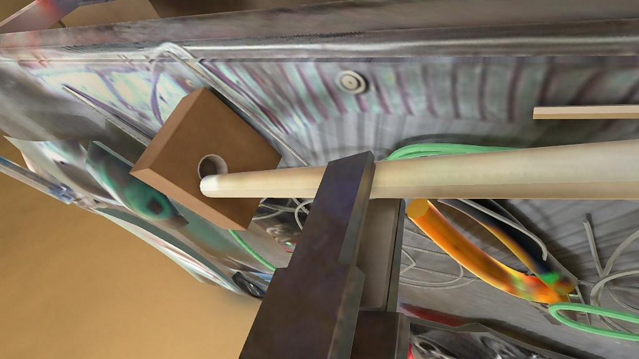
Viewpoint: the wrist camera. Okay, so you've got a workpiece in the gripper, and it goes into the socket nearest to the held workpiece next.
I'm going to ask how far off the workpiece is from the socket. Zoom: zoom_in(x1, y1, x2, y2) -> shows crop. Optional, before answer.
zoom_in(160, 130, 280, 250)
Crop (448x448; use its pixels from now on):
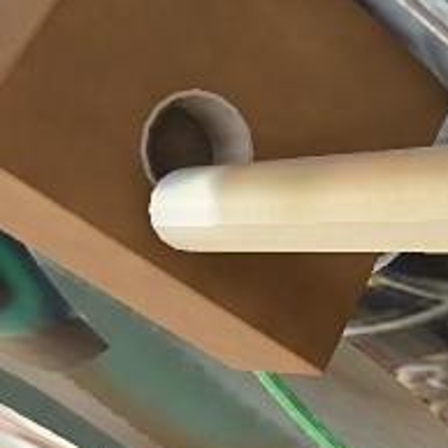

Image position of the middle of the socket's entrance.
(199, 150)

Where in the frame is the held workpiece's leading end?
(186, 209)

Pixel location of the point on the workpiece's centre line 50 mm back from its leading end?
(354, 202)

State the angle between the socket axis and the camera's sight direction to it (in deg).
29 deg

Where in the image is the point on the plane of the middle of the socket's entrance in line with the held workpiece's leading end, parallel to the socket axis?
(180, 209)

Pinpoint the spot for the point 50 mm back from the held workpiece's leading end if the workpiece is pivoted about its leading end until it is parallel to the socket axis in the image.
(350, 192)

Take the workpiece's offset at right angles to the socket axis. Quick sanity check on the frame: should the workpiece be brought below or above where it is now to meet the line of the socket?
Above

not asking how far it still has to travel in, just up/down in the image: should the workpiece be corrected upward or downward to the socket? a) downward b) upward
b

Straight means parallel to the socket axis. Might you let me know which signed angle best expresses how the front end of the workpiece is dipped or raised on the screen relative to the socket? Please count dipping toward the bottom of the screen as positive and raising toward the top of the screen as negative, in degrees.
-2°

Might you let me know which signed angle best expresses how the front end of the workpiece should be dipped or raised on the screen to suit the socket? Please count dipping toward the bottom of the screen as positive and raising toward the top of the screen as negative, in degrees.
+2°

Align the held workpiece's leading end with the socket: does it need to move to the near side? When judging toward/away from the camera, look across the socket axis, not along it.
No

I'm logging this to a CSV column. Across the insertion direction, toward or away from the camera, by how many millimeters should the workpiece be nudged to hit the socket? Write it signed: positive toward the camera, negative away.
-5.4
